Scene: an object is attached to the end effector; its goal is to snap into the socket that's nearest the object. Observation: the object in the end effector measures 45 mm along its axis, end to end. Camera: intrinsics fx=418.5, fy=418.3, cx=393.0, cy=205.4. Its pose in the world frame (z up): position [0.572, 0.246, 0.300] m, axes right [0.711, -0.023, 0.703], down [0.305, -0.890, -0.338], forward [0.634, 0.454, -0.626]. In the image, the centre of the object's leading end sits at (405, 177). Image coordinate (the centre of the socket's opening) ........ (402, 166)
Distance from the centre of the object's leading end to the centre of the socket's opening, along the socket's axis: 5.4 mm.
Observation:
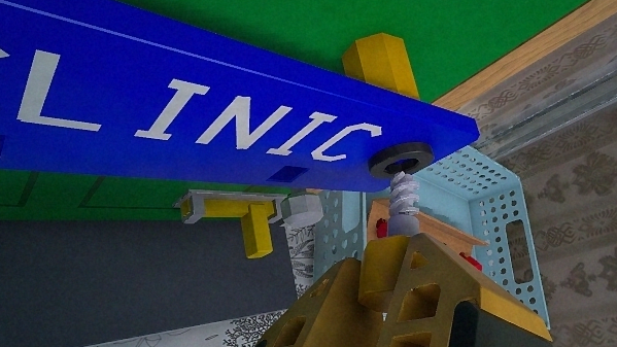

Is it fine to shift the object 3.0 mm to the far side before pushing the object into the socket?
Not yet. Swing the object's rear end 14 deg right and 17 deg to the far side, pivoting on its leading end. Then make that move, and guide it straight in.
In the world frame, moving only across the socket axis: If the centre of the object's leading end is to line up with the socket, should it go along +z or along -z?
-z
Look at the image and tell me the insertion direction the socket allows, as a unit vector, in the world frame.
[-0.30, 0.96, 0.00]
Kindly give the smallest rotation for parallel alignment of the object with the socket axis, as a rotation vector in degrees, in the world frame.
[-1, 0, 22]
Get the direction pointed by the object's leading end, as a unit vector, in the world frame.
[0.08, 1.00, 0.01]
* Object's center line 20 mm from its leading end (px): (403, 228)
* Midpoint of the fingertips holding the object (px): (393, 251)
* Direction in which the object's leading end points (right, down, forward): [0.04, -0.87, 0.50]
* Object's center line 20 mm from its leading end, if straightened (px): (419, 232)
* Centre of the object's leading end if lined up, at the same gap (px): (405, 180)
